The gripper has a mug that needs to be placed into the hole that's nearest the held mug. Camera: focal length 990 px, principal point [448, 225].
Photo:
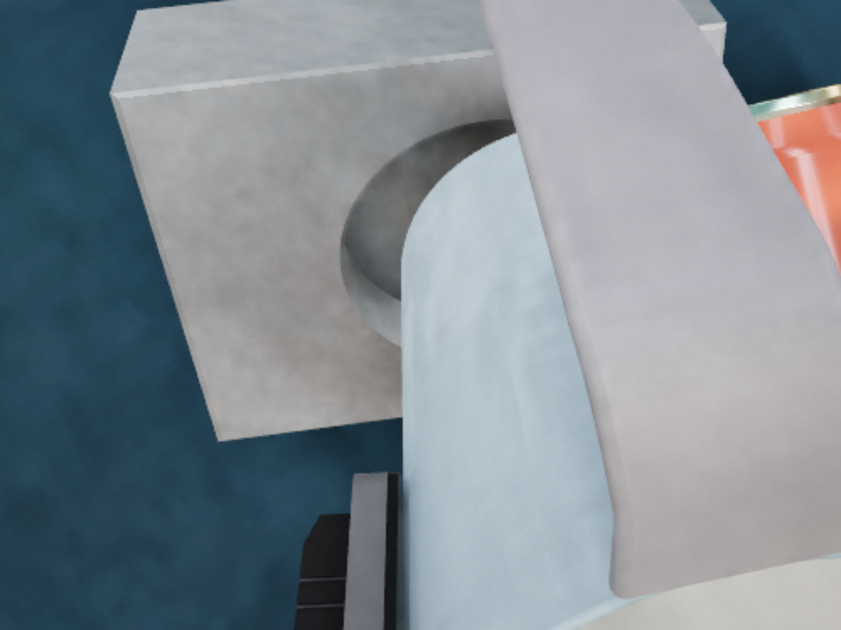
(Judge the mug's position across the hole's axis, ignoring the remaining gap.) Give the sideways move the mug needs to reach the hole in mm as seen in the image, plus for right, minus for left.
-12 mm
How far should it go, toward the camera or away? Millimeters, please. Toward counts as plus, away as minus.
-4 mm
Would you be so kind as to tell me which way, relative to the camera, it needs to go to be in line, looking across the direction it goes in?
Away from the camera
